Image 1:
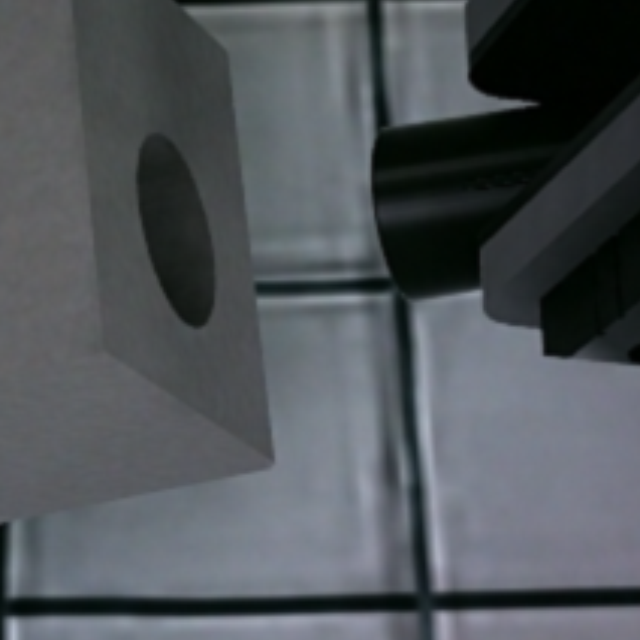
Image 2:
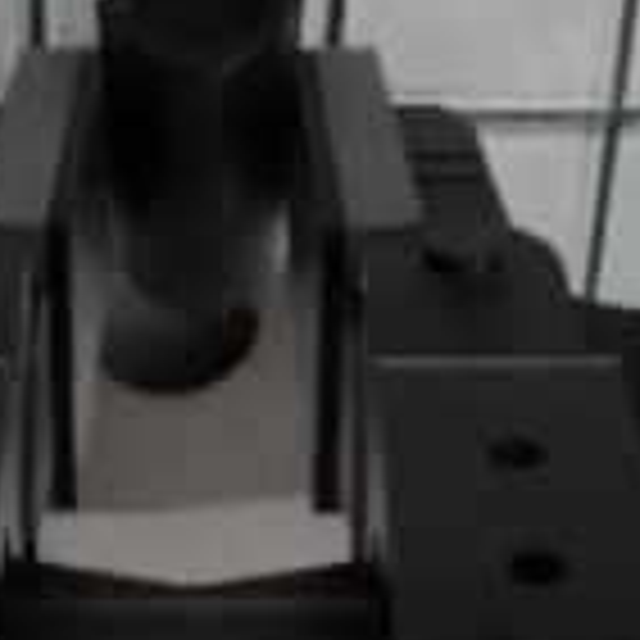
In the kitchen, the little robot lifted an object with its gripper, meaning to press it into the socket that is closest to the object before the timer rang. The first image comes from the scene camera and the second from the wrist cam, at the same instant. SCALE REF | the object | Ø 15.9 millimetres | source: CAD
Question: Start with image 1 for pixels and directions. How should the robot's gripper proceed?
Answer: Swing the object's tail end 4 deg toward the top of the picture, pivoting on its leading end. Shift the object 3 mm toward the top of the picture and 4 mm to the far side. Then guide it straight in.
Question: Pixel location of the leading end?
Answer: (397, 214)
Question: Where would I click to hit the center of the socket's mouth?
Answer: (177, 230)
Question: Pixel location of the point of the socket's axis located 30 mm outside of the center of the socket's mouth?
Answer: (485, 157)
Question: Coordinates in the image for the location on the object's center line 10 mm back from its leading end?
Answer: (506, 197)
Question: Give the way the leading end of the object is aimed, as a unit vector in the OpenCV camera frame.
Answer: [-0.91, 0.17, 0.38]
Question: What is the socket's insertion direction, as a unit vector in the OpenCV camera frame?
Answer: [-0.90, 0.23, 0.37]
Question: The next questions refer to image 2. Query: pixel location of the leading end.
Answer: (200, 235)
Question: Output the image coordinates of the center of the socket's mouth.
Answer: (169, 309)
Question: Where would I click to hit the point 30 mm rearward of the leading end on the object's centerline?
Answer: (200, 68)
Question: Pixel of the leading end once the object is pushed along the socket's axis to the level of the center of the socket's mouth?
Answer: (214, 325)
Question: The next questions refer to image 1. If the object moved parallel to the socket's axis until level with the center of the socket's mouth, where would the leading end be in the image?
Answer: (172, 267)
